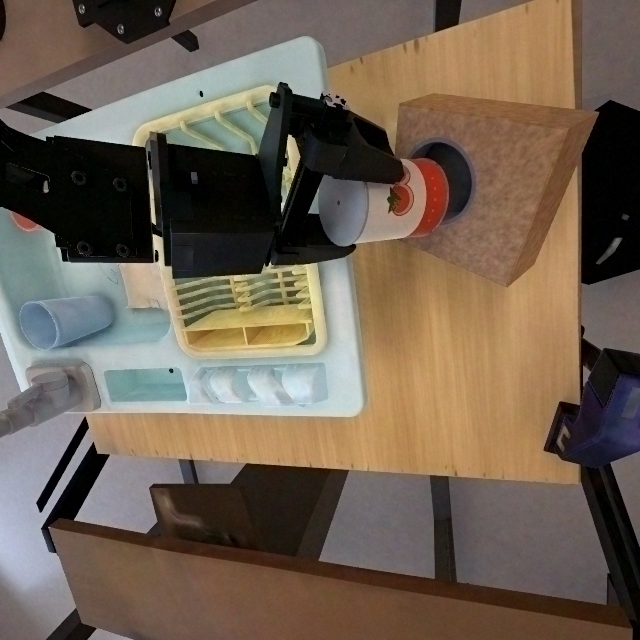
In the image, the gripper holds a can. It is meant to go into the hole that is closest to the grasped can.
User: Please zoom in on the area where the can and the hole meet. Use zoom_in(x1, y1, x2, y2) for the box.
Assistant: zoom_in(290, 90, 510, 310)
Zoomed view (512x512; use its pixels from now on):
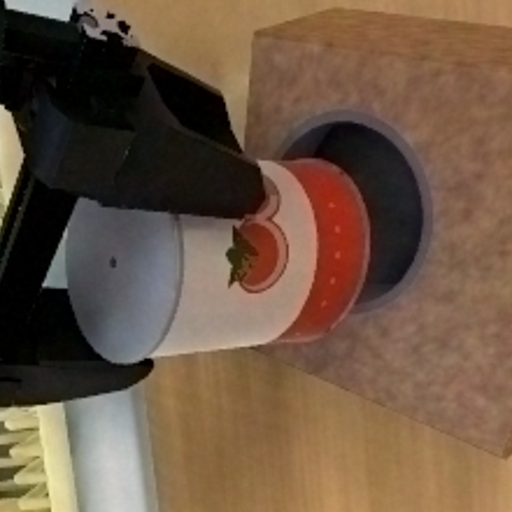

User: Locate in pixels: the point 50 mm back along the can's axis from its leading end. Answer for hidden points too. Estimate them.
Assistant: (146, 261)

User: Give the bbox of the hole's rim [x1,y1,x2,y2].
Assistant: [268, 122, 422, 305]

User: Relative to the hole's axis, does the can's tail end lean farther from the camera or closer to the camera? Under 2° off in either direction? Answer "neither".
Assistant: neither

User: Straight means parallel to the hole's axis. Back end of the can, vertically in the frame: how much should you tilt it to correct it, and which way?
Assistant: 17°, down

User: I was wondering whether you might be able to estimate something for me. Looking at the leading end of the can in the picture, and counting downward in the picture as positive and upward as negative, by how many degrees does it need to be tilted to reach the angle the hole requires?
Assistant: -17°

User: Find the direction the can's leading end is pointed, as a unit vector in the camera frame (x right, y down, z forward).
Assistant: [0.86, -0.20, 0.47]

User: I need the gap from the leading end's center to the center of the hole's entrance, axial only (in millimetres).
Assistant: 13.7 mm

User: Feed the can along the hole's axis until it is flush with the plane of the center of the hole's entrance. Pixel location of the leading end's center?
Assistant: (330, 238)

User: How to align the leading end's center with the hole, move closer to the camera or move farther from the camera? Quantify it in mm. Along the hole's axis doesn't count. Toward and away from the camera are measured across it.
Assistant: closer, 4.9 mm

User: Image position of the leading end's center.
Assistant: (299, 253)

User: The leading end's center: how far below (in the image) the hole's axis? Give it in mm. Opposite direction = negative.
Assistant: +3.5

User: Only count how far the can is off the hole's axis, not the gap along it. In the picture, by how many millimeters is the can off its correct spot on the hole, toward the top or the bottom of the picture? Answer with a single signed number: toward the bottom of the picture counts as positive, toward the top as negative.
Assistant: +3.5 mm
